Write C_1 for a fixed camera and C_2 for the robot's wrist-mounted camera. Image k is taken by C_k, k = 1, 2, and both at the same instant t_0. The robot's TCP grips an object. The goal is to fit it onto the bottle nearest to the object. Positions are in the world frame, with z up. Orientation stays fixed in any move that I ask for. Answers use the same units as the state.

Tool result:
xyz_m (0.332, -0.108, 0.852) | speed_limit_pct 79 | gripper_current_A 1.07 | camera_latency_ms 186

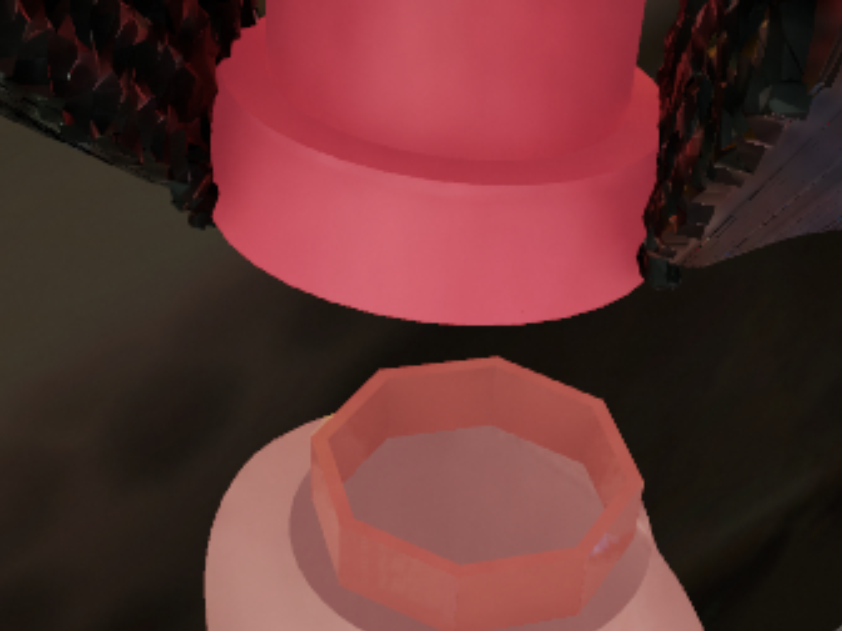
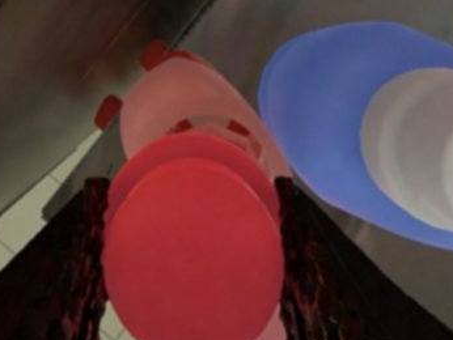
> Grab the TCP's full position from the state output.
(0.332, -0.108, 0.852)
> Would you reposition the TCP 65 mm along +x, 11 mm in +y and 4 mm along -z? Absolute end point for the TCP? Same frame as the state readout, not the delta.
(0.397, -0.097, 0.848)
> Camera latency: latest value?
186 ms
